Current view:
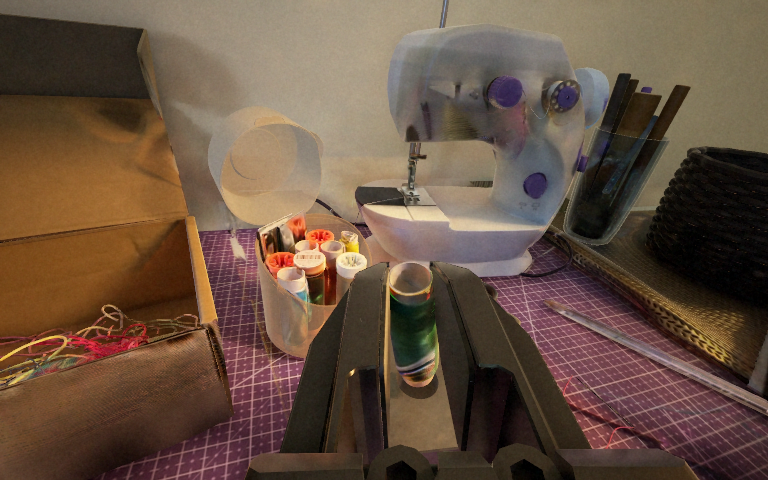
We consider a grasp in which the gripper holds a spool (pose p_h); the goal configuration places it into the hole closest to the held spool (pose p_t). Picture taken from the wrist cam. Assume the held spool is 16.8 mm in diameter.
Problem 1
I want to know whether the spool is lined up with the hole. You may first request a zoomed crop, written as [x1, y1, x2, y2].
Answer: [300, 230, 550, 480]
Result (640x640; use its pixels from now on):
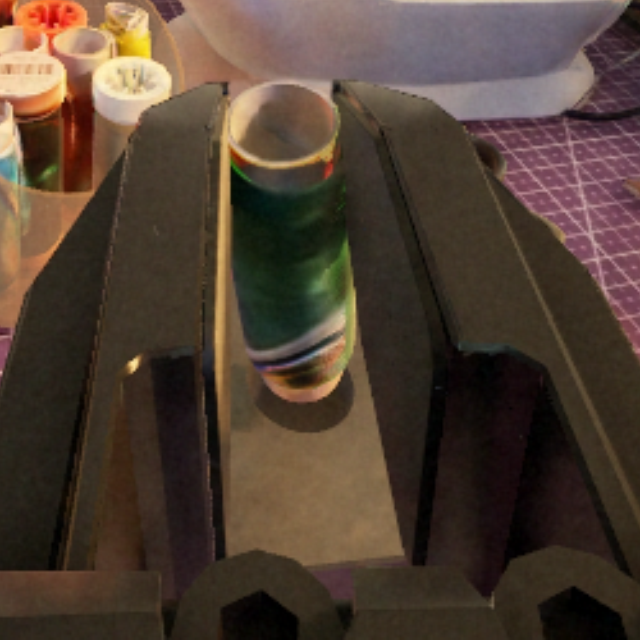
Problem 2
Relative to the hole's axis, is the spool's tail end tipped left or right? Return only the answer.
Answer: left
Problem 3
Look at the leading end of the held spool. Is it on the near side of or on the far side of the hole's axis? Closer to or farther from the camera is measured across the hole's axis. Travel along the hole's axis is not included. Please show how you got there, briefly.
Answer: Lower end at (300, 361), hole at (300, 383)
Gap along the axis ≈ 10.4 mm
Pushed straight in, it lands at (291, 403)
Its miss has a component of 22.2 px to the near side
Scale that way ≈ 5.14 px/mm
Offset = 22.2 / 5.14 = 4.3 mm
=> near side
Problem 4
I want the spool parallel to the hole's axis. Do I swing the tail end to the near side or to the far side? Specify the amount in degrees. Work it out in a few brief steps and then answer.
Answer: If it were straight, the spool would be seen about 40° from end-on
It's seen about 27° from end-on
Its tail end leans 40 - 27 = 13° to the near side, so its lower end points to the far side
=> far side, 13 degrees
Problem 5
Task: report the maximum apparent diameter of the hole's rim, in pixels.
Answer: 111 px
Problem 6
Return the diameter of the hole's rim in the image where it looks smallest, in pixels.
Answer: 90 px
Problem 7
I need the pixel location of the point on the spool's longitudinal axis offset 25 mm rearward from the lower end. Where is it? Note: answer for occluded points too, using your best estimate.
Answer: (293, 272)
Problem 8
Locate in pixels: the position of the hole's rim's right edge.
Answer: (354, 398)
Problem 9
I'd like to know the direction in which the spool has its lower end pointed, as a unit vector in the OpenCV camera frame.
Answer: [0.11, 0.75, 0.65]
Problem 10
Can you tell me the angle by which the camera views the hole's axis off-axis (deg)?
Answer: 38 degrees
